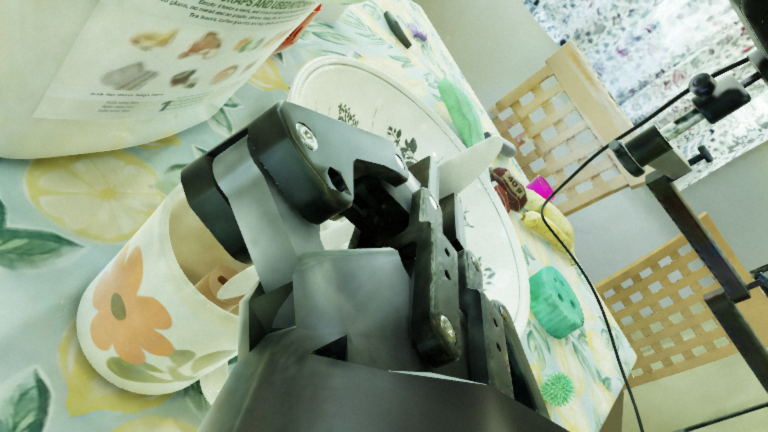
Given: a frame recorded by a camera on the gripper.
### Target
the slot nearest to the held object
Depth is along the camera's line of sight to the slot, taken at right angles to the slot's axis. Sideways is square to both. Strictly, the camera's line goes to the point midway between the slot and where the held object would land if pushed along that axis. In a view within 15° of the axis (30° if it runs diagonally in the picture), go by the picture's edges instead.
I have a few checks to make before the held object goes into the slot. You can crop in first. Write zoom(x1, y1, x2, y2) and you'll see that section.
zoom(130, 220, 280, 370)
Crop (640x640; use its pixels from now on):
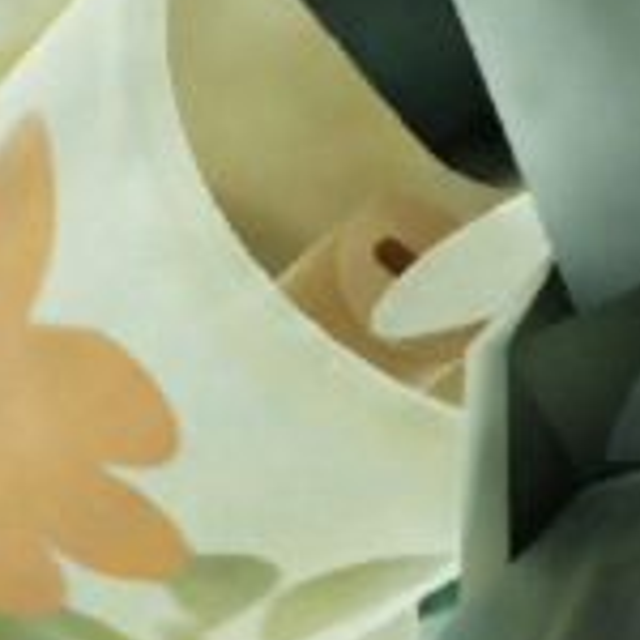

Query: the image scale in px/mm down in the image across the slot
7.9

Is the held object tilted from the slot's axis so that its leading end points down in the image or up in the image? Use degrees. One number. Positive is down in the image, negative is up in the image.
-9

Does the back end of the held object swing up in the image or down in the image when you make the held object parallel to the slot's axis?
Up

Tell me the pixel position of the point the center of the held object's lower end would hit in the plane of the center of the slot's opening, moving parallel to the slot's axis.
x=332, y=363

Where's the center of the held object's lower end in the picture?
x=375, y=327

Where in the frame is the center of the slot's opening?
x=419, y=277

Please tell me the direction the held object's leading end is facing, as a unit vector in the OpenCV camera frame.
[-0.81, 0.42, 0.41]

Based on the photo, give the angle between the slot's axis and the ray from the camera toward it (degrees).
40°

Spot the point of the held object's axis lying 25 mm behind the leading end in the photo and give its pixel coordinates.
x=525, y=250

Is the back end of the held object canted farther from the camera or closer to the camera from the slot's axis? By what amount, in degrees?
Farther, 5°

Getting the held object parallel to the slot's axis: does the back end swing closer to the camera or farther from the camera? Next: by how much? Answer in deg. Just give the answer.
Closer, 5°

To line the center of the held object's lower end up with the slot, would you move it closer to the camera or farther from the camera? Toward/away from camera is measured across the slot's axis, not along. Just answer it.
Farther

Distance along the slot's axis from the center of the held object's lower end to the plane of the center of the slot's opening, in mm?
10.2 mm

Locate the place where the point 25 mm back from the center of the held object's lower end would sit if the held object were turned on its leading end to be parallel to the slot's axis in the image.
x=491, y=231
